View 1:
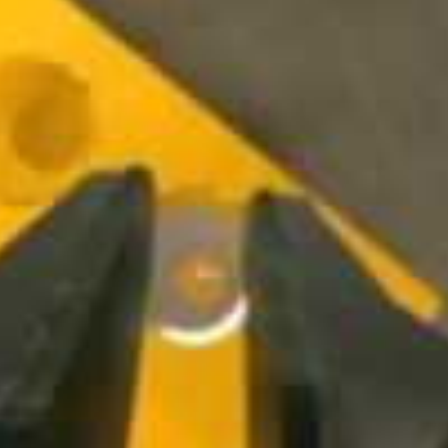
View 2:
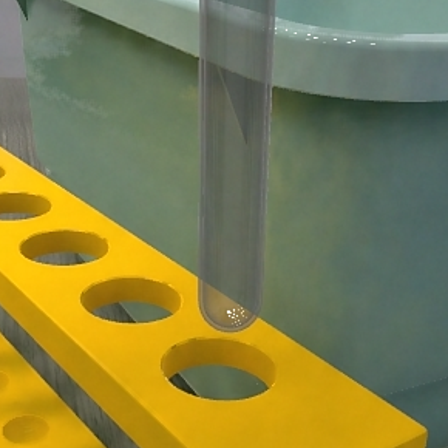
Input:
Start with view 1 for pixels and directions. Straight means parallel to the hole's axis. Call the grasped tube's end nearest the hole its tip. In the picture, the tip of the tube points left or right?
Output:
right
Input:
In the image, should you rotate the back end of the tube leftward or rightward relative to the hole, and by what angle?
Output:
Rightward, 4°
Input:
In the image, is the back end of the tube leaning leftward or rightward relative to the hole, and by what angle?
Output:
Leftward, 4°
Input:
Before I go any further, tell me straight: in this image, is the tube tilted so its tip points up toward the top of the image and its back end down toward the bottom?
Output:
No
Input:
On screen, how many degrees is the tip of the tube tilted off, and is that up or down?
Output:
5°, down
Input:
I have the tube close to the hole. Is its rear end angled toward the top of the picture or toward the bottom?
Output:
Top
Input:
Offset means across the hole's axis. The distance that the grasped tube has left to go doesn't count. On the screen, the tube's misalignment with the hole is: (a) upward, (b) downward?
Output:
(b) downward
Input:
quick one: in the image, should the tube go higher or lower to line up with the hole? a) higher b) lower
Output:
a
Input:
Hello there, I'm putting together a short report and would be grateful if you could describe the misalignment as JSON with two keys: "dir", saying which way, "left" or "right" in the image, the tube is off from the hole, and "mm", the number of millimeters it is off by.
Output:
{"dir": "right", "mm": 1.6}
